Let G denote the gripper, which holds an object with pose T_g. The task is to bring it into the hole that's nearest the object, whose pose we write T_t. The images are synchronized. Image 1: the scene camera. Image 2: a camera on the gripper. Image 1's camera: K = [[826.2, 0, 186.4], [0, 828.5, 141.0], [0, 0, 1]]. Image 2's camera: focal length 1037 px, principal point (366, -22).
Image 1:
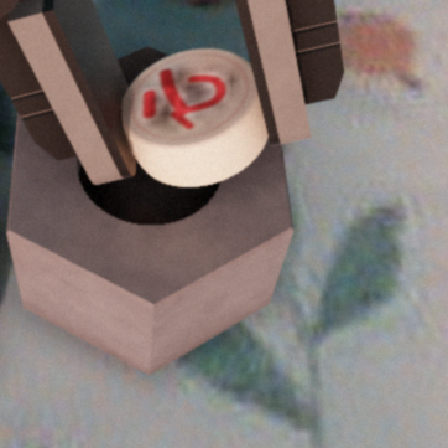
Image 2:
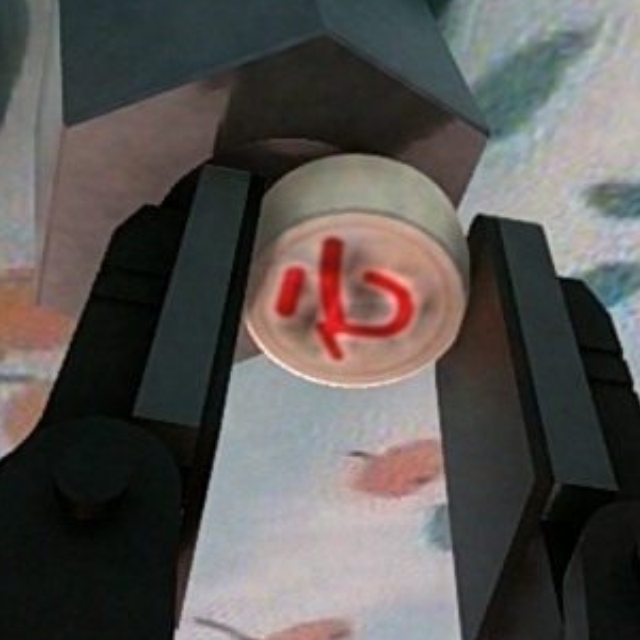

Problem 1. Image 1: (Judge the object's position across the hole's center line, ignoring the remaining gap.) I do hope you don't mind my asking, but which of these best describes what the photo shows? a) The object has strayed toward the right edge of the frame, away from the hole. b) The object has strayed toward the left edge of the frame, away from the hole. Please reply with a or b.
a

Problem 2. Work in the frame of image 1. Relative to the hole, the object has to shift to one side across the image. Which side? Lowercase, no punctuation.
left

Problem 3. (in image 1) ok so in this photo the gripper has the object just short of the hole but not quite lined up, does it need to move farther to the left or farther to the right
farther to the left

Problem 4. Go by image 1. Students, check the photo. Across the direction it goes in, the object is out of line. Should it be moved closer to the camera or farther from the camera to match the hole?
Closer

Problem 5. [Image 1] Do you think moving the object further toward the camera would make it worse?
No

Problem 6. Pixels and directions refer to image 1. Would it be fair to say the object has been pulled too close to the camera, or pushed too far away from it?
pushed

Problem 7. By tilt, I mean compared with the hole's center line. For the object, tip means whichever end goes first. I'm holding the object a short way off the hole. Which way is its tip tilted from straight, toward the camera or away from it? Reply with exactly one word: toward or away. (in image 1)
toward

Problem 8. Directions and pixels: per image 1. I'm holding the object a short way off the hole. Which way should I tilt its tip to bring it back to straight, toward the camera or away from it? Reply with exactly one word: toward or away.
away

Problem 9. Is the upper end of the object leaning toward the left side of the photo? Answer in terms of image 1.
Yes
